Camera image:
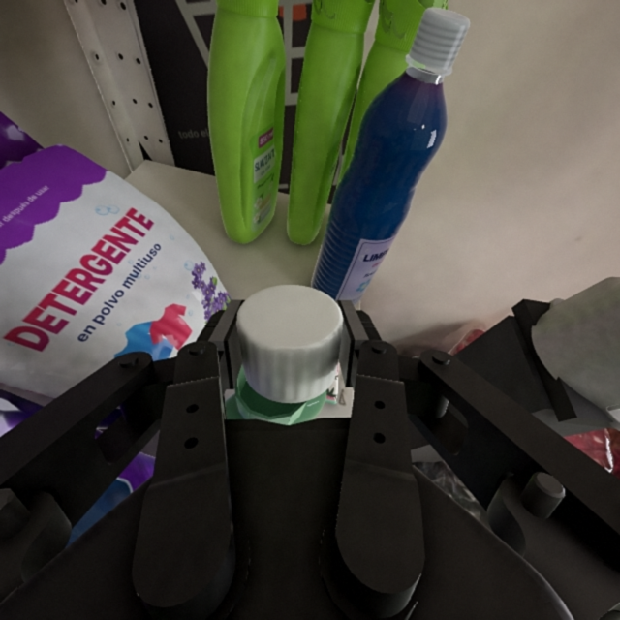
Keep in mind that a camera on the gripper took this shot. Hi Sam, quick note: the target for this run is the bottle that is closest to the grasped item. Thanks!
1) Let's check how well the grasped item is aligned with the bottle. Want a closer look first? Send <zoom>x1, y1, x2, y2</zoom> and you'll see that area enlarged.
<zoom>180, 260, 380, 460</zoom>
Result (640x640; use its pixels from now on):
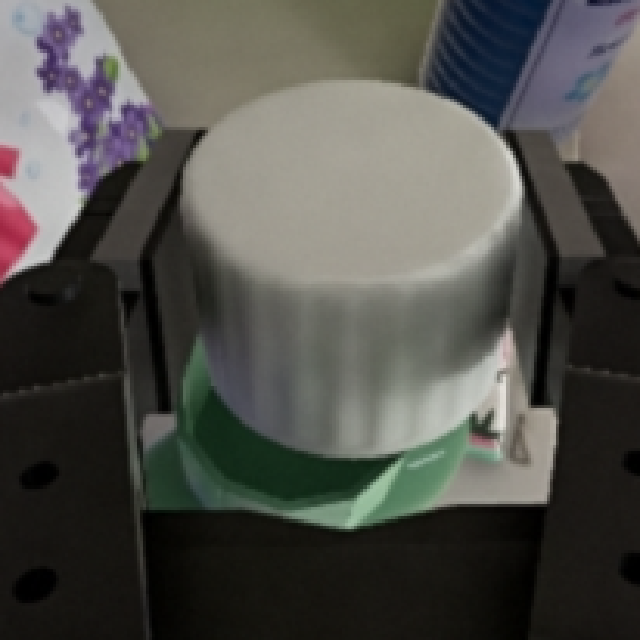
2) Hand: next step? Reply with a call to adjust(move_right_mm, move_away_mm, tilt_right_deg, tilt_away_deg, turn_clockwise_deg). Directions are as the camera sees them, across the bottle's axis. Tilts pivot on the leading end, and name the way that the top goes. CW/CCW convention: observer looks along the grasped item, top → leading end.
adjust(-6.9, -5.8, 8, -16, 0)
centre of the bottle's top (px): (300, 379)
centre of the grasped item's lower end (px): (355, 335)
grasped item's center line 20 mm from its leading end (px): (355, 238)
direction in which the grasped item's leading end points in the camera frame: [-0.04, 0.77, 0.64]
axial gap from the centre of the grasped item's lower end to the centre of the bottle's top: 6.2 mm
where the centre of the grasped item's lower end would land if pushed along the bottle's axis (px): (351, 350)
